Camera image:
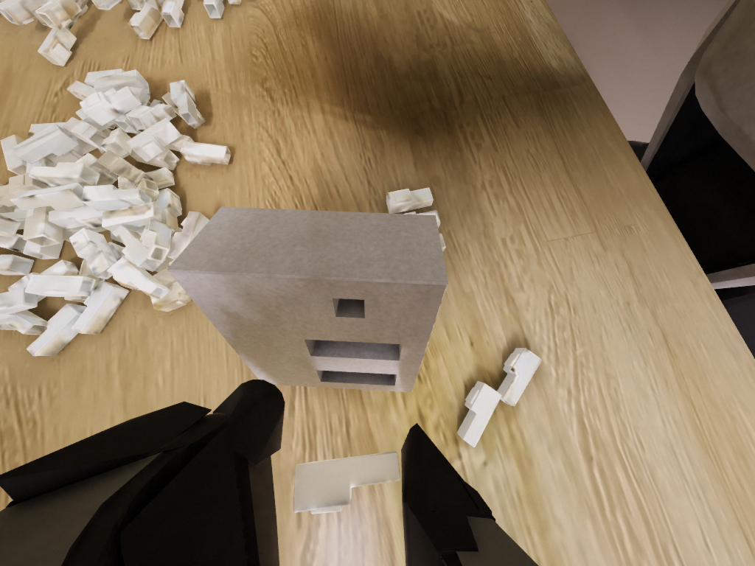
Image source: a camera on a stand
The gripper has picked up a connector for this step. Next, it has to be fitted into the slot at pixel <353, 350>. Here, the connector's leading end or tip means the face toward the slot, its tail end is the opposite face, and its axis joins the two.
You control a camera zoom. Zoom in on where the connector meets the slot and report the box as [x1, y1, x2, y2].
[220, 290, 490, 560]
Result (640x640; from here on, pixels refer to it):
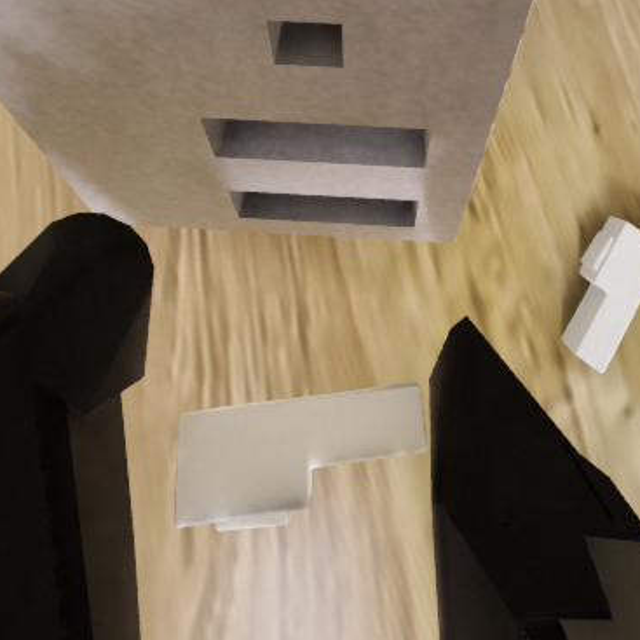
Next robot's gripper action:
Tilt the connector's tail end 10° left and 8° toward the camera, pivoting on its leading end. Move the connector 1.7 mm left and 15.2 mm toward the camera. Then slide it straight in.
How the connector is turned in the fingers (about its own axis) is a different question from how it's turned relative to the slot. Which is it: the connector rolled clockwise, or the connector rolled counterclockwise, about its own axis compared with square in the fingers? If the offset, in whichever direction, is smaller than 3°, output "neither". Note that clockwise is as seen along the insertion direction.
neither
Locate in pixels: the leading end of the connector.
(303, 396)
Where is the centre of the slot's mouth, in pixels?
(317, 144)
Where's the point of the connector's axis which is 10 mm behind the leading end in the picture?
(308, 512)
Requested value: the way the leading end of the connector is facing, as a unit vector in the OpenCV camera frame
[-0.11, -0.83, 0.54]
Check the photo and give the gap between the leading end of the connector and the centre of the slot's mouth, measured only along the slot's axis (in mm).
23.3 mm
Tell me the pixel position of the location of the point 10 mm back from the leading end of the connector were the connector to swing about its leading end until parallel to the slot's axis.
(291, 514)
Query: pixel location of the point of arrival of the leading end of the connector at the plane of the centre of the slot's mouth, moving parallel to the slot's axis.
(325, 196)
